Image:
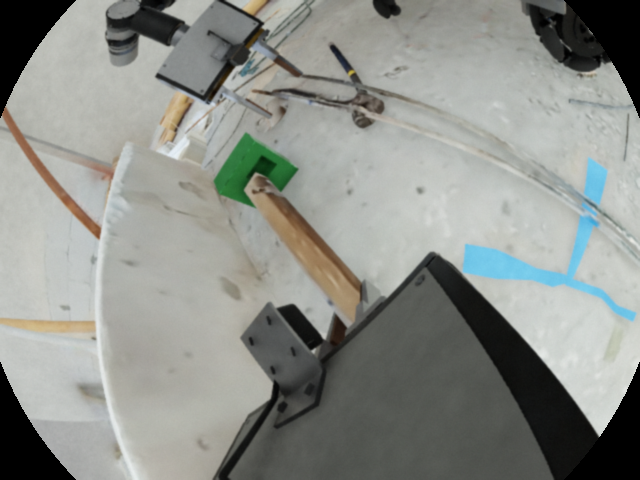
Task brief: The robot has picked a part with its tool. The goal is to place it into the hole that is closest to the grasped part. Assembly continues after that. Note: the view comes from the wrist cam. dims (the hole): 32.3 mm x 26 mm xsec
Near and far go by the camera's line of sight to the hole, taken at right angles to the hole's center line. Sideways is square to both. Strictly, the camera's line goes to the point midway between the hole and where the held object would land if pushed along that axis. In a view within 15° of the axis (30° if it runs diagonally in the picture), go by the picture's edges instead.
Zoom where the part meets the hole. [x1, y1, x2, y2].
[210, 130, 310, 230]
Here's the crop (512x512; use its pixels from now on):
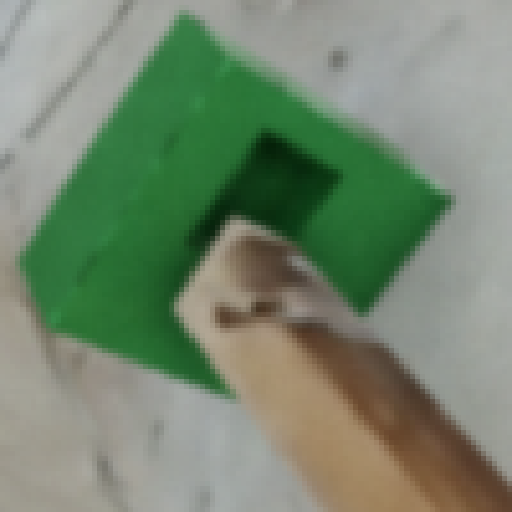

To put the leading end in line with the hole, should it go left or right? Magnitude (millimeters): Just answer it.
Right, 15.2 mm

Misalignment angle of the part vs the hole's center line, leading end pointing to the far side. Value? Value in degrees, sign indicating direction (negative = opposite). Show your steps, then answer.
If it were straight, the part would be seen about 37° from end-on
It's seen about 41° from end-on
Its back end leans 41 - 37 = 4° to the far side, so its leading end points to the near side
Answer: -4

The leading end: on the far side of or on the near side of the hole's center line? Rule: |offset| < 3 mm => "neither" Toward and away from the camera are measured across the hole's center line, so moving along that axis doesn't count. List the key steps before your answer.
Leading end at [233, 274], hole at [264, 208]
Gap along the axis ≈ 3.2 mm
Pushed straight in, it lands at [228, 267]
Its miss has a component of 24.4 px to the far side
Scale that way ≈ 3.37 px/mm
Offset = 24.4 / 3.37 = 7.2 mm
Answer: Far side

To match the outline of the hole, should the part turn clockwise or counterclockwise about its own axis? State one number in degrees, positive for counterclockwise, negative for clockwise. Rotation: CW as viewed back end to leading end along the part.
-1

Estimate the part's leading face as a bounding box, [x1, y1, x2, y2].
[171, 215, 294, 329]

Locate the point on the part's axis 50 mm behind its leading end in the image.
[325, 399]

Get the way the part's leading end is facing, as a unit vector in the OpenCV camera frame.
[-0.56, -0.67, 0.49]

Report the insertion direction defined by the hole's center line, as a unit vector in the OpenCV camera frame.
[-0.54, -0.65, 0.54]
